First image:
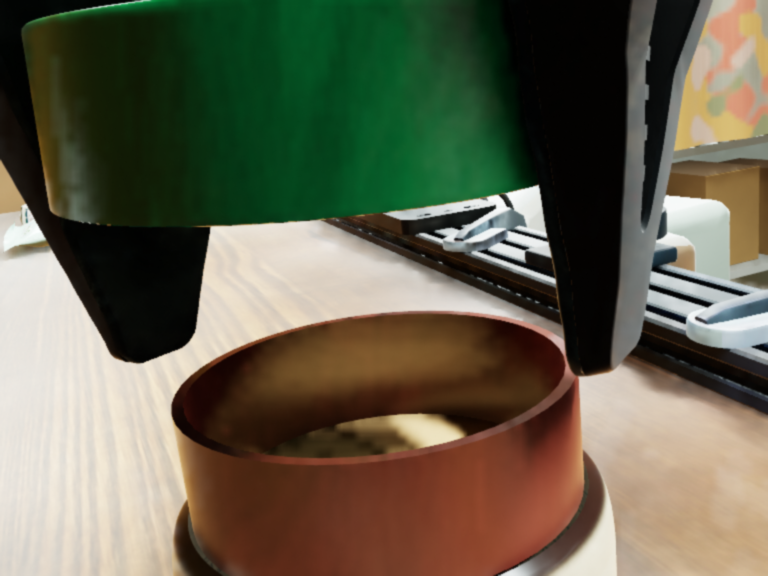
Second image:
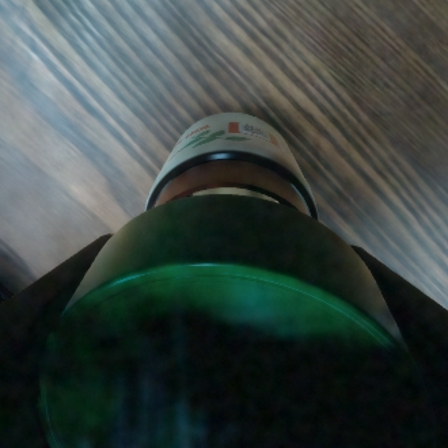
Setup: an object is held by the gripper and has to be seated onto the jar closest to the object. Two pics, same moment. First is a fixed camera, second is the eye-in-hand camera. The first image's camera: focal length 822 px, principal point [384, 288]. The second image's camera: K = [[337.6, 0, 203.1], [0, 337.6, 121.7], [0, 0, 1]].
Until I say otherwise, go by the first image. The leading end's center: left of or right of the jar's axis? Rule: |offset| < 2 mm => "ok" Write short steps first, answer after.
Leading end at [323, 174], jar at [373, 369]
Gap along the axis ≈ 30.2 mm
Pushed straight on, it lands at [350, 388]
Its miss has a component of 25.7 px left
Scale that way ≈ 6.94 px/mm
Offset = 25.7 / 6.94 = 3.7 mm
Answer: left
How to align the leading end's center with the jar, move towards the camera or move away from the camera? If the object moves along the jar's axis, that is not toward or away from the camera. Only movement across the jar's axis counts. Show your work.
The first image: leading end at [323, 174], jar at [373, 369]
The second image: leading end at [227, 329], jar at [228, 268]
Let g be the gap along the axis, d the offset away from the first image's camera, and s the offset to the right in the first image
s ≈ -3.7 mm
In the first image it looks 26.0 mm out along the axis: 0.94 g + 0.35 d + 0.01 s = 26.0
In the second image it looks 0.1 mm across the axis (right is positive): 0.48 d - 0.88 s = 0.1
Solving: g = 30.1 mm, d = -6.6 mm
Answer: away
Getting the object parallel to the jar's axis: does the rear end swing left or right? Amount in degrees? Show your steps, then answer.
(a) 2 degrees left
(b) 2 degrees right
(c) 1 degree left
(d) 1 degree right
Leading end at [323, 174]
20 mm back along its center line: [307, 14]
If it were straight, that would be at [302, 15]
The difference has a component of 4.5 px right
At about 8.05 px/mm, that's 4.5 / 8.05 = 0.6 mm
Its rear end leans asin(0.6 / 20) = 2° that way, so its leading end points left
Answer: a
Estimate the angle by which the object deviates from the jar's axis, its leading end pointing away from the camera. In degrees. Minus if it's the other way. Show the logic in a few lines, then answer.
If it were straight, the object would be seen about 83° from end-on
It's seen about 83° from end-on
Its rear end leans 83 - 83 = 0°
Answer: 0
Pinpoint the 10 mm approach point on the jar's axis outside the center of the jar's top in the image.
[366, 305]
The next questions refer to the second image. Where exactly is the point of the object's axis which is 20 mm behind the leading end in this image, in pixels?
[221, 431]
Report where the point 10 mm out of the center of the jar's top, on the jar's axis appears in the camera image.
[228, 291]
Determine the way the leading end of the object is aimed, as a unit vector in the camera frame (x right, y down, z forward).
[0.12, -0.26, 0.96]
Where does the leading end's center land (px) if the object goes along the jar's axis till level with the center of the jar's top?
[229, 247]
